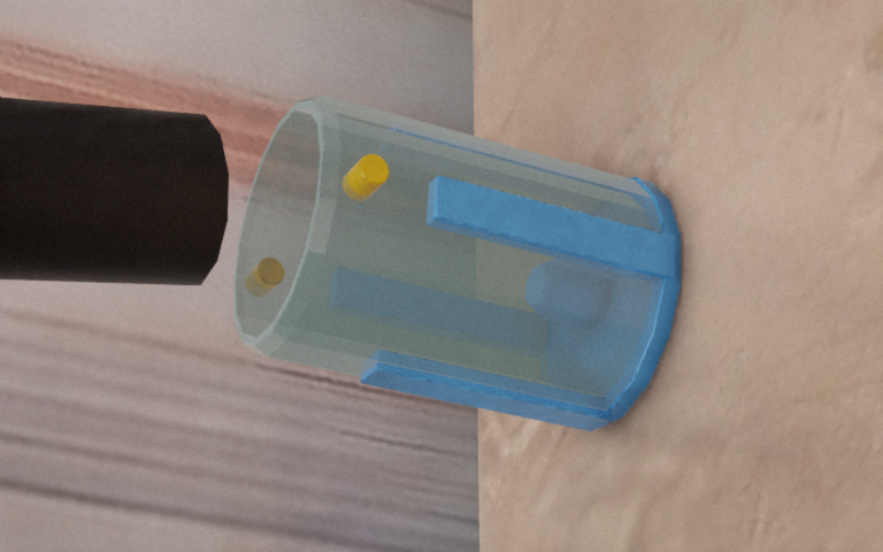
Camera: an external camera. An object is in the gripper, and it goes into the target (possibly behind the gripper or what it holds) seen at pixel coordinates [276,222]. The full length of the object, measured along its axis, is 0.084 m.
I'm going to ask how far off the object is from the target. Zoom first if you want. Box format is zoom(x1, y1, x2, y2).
zoom(0, 2, 550, 552)
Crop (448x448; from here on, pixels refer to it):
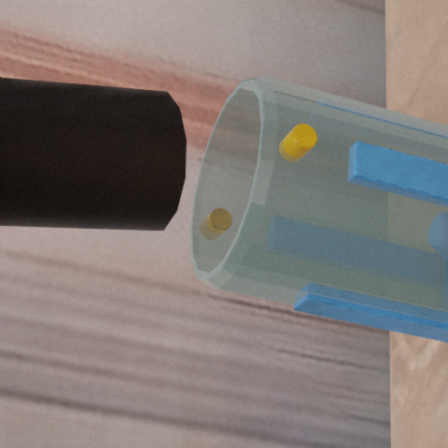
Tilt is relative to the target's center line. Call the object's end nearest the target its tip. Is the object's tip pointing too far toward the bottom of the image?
No
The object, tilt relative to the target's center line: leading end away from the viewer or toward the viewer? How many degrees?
Away, 9°
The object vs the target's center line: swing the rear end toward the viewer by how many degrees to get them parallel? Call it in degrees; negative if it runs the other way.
-9
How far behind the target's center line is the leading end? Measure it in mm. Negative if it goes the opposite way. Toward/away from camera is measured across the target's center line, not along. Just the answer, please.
-4
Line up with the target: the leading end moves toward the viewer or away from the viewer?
Away
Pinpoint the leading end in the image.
(159, 161)
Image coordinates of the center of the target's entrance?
(225, 179)
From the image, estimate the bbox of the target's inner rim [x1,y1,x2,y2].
[192, 87, 260, 272]
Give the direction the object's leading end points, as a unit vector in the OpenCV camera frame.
[0.87, 0.03, 0.50]
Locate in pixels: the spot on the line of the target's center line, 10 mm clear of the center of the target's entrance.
(185, 169)
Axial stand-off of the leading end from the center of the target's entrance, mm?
17 mm
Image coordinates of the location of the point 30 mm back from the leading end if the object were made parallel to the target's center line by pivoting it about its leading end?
(31, 130)
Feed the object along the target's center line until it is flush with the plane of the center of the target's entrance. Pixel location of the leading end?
(229, 178)
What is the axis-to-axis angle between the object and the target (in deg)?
13°
